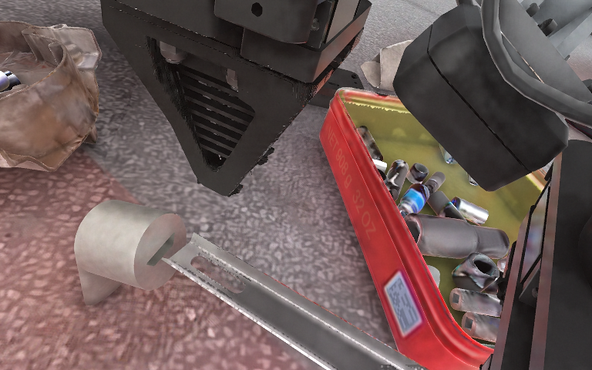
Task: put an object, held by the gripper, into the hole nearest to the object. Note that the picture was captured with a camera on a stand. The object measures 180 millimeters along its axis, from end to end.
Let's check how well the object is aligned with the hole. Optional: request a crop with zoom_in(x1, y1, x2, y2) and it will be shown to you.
zoom_in(110, 140, 330, 360)
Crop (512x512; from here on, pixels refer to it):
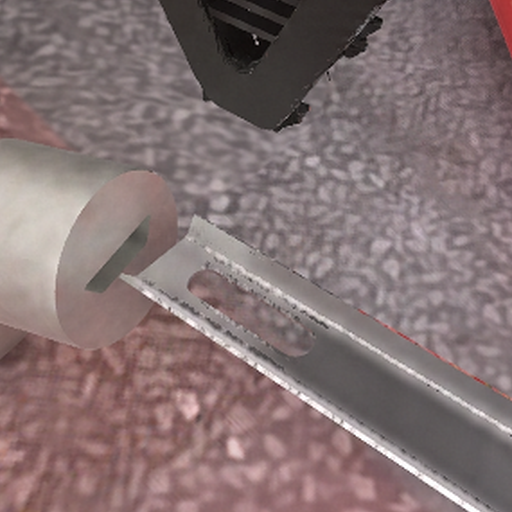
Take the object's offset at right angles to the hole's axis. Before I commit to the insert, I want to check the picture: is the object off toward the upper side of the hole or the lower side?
It's off toward the upper side in the picture.
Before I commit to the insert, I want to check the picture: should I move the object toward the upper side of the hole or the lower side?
Move it toward the lower side in the picture.
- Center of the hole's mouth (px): (122, 258)
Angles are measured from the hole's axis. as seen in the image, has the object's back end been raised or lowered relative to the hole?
it's been lowered.
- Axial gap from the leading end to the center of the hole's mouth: 0.007 m
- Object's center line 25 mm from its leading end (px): (245, 303)
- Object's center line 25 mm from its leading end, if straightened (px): (261, 277)
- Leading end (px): (161, 250)
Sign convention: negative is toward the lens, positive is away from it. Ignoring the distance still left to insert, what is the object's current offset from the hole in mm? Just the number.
3
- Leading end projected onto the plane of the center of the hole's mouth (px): (134, 243)
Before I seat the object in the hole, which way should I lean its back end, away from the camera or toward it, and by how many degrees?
Away from the camera, by 5 degrees.
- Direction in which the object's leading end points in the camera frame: [-0.83, -0.36, 0.42]
